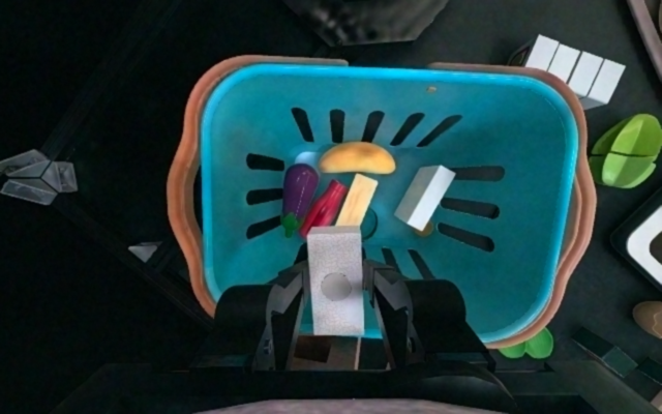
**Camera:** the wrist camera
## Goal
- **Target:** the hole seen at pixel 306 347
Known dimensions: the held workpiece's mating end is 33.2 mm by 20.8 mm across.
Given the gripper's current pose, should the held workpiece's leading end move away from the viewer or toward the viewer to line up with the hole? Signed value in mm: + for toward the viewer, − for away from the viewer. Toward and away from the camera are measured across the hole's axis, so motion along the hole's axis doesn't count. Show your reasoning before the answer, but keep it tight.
Leading end at [339, 325], hole at [306, 347]
Gap along the axis ≈ 17.4 mm
Pushed straight in, it lands at [338, 348]
Its miss has a component of 1.0 px toward the viewer
Scale that way ≈ 1.04 px/mm
Offset = 1.0 / 1.04 = 1.0 mm
Final answer: -1.0
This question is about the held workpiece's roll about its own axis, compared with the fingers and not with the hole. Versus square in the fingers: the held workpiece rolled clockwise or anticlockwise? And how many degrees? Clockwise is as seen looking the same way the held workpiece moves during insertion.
Clockwise, 3°
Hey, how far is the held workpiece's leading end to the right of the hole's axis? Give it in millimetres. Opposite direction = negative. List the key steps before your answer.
Leading end at [339, 325], hole at [306, 347]
Gap along the axis ≈ 17.4 mm
Pushed straight in, it lands at [338, 348]
Its miss has a component of 32.3 px to the right
Scale that way ≈ 1.42 px/mm
Offset = 32.3 / 1.42 = 22.7 mm
Final answer: 22.7
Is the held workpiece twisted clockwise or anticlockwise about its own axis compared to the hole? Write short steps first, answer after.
Across its leading end, its midline runs from [315, 325] to [363, 325]
Matched to the hole, that would run from [316, 323] to [363, 327]
So it's rolled about 7° anticlockwise
Final answer: Anticlockwise
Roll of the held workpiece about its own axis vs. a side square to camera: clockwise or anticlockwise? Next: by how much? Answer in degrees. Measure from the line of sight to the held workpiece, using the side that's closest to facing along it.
Clockwise, 4°
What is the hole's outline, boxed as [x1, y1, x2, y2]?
[277, 333, 332, 363]
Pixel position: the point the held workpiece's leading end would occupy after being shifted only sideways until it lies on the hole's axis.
[306, 324]
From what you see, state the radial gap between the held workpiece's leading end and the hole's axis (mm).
22.8 mm
